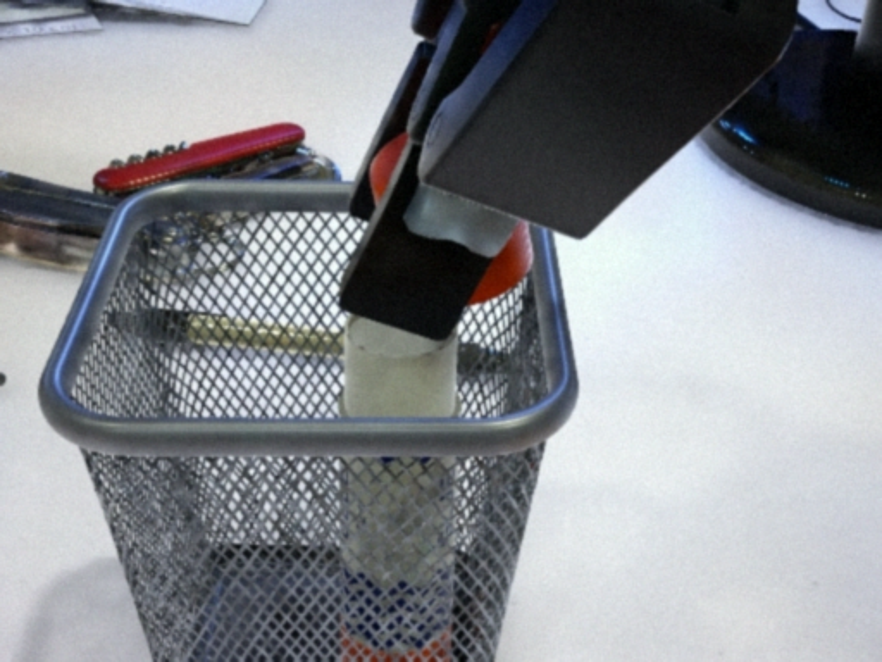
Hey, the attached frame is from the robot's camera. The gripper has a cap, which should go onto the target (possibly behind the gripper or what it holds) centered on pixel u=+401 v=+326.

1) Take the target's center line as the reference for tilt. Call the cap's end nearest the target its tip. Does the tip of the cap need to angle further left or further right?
Further left
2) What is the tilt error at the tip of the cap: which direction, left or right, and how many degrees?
Right, 11°
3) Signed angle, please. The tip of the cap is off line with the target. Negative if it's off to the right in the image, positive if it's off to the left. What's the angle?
-11°
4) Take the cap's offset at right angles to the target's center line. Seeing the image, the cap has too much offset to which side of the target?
The right
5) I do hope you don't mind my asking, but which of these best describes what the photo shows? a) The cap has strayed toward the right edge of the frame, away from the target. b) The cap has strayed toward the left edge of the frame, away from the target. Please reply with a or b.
a
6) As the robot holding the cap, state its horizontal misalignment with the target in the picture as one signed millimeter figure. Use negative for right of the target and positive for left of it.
-11.9 mm
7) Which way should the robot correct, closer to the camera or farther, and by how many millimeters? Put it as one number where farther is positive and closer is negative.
+10.6 mm
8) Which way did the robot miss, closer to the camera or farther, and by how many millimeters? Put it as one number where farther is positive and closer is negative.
-10.6 mm
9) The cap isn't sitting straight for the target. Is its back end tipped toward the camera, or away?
Toward
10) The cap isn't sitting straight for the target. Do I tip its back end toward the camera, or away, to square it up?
Away
